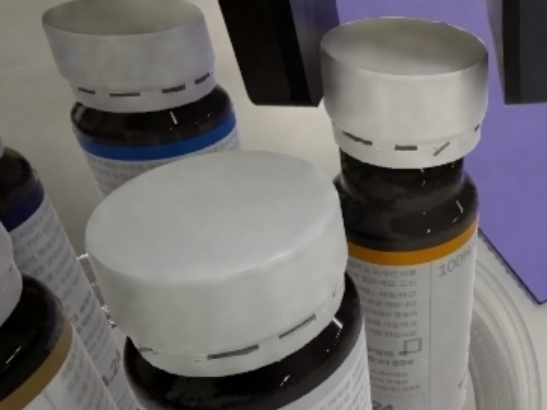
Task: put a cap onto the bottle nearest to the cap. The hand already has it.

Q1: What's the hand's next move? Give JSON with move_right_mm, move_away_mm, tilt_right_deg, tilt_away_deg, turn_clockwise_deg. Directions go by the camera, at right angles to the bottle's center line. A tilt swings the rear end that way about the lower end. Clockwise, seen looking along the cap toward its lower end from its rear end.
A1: {"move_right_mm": -0.9, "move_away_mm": 2.0, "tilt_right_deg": 0, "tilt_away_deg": 0, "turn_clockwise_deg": 0}
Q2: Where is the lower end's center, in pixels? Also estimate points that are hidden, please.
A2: (409, 130)
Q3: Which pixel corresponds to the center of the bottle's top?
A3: (403, 145)
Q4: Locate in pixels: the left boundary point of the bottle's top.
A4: (338, 145)
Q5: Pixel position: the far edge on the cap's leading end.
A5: (408, 98)
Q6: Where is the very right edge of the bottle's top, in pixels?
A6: (464, 144)
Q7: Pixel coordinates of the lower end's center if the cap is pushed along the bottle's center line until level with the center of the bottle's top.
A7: (409, 152)
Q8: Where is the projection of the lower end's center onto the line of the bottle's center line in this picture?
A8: (403, 123)
